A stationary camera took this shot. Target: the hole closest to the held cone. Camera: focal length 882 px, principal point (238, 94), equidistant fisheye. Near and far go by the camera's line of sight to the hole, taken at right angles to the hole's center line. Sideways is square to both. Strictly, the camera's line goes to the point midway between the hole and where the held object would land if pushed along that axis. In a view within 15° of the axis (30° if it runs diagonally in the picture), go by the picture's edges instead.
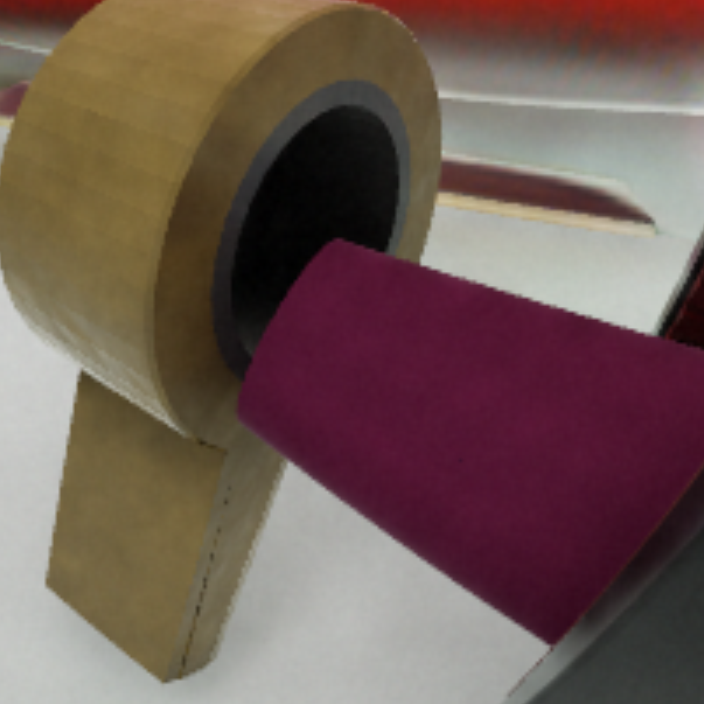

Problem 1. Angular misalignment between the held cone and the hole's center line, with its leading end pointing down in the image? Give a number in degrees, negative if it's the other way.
-4
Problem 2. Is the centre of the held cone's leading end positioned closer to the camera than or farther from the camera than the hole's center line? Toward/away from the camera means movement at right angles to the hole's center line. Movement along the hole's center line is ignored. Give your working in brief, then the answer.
Leading end at (292, 332), hole at (324, 239)
Gap along the axis ≈ 4.3 mm
Pushed straight in, it lands at (260, 317)
Its miss has a component of 26.9 px closer to the camera
Scale that way ≈ 4.91 px/mm
Offset = 26.9 / 4.91 = 5.5 mm
Answer: closer
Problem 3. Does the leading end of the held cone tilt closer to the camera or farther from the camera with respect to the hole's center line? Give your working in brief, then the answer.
If it were straight, the held cone would be seen about 59° from end-on
It's seen about 78° from end-on
Its rear end leans 78 - 59 = 19° farther from the camera, so its leading end points closer to the camera
Answer: closer
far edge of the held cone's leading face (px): (314, 333)
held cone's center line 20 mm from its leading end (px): (467, 421)
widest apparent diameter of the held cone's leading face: 212 px
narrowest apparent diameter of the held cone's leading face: 45 px
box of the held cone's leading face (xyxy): [234, 237, 344, 425]
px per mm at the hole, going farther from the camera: 4.7
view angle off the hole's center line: 59 degrees
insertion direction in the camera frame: [-0.74, -0.22, 0.64]
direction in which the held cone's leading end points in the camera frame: [-0.84, -0.38, 0.37]
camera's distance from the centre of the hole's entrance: 9.8 cm
